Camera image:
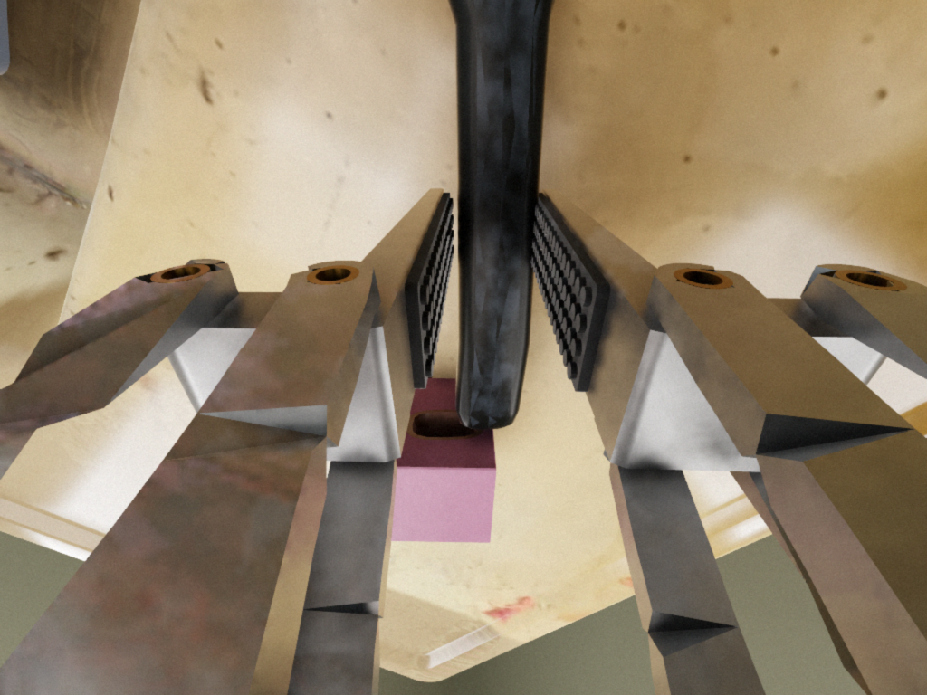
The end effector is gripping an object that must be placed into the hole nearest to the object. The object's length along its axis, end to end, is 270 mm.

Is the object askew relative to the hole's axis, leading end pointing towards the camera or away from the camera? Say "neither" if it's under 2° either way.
neither
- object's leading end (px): [486, 423]
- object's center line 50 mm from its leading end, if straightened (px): [492, 315]
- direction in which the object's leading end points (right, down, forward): [0.00, 0.86, 0.51]
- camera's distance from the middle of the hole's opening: 16.2 cm
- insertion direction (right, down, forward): [-0.01, 0.85, 0.52]

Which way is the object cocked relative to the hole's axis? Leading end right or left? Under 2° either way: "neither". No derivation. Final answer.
neither

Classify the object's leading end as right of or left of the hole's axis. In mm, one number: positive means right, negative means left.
17

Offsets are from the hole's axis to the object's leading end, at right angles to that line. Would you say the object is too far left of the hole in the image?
No
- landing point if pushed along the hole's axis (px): [486, 425]
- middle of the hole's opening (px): [444, 423]

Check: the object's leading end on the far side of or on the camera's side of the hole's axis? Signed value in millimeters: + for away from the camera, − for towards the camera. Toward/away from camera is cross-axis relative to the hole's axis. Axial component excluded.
-1
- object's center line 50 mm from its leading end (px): [490, 314]
